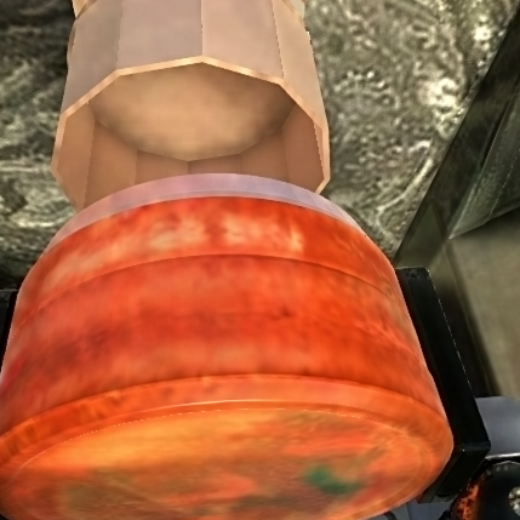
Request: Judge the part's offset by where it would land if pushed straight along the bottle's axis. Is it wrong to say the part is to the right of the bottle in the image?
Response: No
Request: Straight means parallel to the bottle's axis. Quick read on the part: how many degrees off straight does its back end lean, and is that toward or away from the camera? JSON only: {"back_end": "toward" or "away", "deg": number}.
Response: {"back_end": "toward", "deg": 4}
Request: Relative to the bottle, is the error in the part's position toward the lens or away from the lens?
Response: Toward the lens
